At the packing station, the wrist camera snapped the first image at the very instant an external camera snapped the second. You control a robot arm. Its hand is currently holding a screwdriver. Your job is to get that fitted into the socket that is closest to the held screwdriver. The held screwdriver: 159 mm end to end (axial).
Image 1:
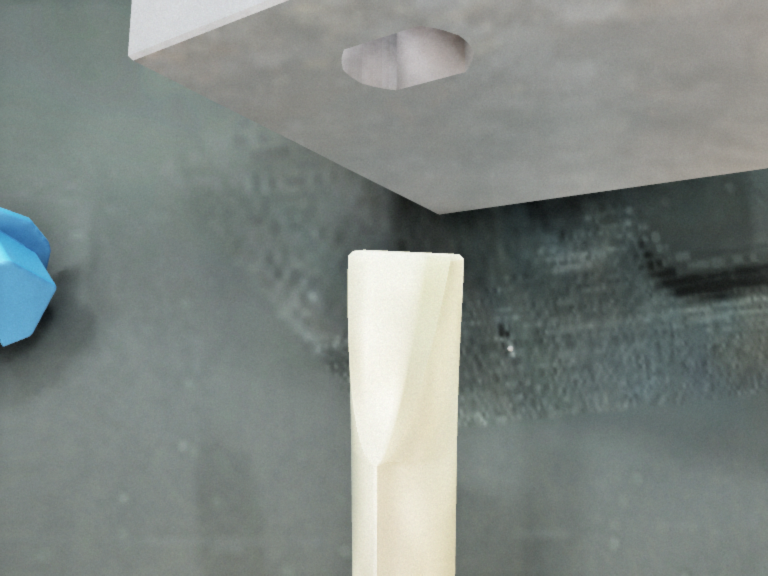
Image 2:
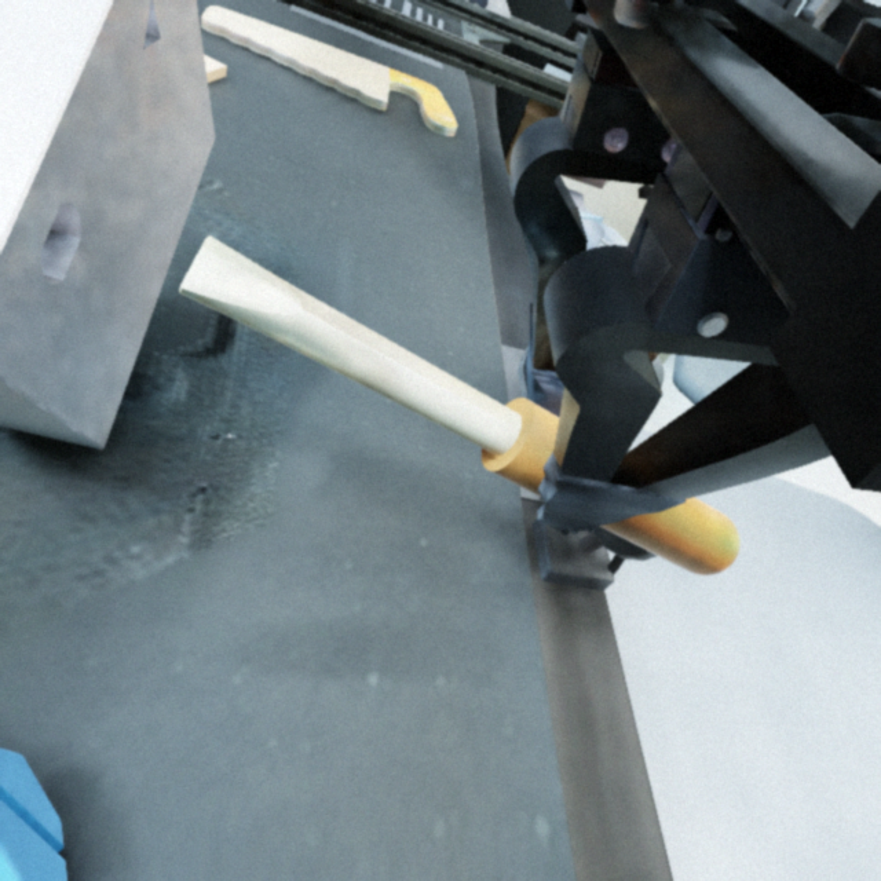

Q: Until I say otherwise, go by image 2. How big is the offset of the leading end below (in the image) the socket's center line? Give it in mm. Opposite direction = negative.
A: -3.6

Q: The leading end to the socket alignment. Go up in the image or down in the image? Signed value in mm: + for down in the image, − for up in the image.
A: +3.6

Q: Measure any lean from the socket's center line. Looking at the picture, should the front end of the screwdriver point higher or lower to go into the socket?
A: lower

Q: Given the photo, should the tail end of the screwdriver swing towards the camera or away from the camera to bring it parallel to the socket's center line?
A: Towards

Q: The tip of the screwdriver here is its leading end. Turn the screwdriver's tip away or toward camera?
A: away

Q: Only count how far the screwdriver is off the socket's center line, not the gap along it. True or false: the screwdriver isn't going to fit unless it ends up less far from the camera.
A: False

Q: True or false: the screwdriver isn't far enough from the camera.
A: True
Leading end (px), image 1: (404, 252)
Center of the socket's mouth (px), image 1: (406, 61)
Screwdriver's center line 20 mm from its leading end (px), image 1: (403, 439)
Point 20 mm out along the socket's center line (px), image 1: (405, 230)
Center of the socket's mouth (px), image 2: (62, 244)
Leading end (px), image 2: (192, 263)
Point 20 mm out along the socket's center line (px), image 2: (174, 277)
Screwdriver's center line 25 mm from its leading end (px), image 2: (312, 328)
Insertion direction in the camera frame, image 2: [-0.94, -0.25, -0.21]
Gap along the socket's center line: 23.4 mm
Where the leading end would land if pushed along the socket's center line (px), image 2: (58, 222)
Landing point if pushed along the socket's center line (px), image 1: (405, 40)
